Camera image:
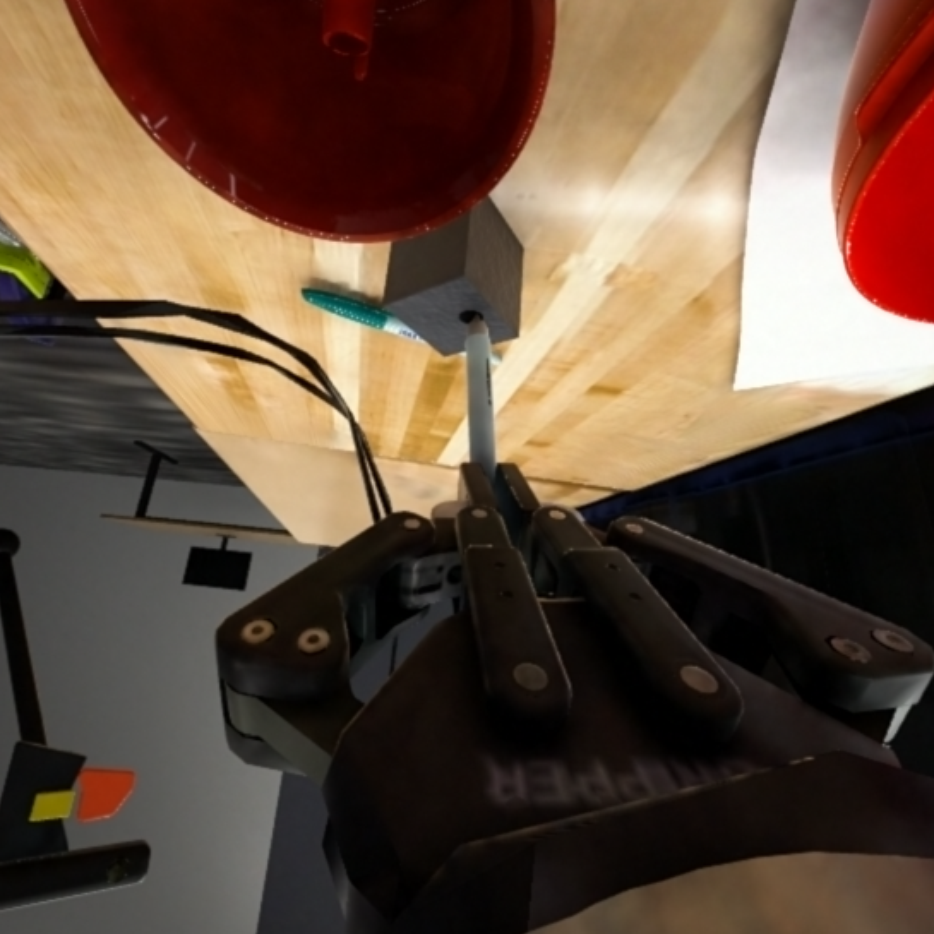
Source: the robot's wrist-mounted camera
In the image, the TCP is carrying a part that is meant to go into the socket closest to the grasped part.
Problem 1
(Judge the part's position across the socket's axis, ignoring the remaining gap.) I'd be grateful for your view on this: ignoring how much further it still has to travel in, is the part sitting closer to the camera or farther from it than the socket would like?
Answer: closer
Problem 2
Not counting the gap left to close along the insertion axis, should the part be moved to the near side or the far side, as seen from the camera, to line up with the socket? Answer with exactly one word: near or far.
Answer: far
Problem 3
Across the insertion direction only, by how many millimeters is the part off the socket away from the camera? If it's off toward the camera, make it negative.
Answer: -4.5 mm
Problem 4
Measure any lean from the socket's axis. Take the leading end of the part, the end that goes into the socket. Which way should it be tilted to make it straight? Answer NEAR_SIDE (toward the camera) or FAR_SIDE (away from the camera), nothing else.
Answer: NEAR_SIDE
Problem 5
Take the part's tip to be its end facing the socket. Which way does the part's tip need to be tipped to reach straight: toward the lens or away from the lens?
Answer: Toward the lens, by 8°.
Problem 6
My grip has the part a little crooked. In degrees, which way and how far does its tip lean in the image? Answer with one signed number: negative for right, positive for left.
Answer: 5°
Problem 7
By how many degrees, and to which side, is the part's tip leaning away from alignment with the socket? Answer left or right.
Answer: 5 degrees, left
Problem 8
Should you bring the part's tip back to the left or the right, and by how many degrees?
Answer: The right, 5°
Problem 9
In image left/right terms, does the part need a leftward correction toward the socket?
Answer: Yes
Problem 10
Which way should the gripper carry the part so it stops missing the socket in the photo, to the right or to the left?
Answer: It should carry it to the left.
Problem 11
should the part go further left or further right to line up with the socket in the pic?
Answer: further left
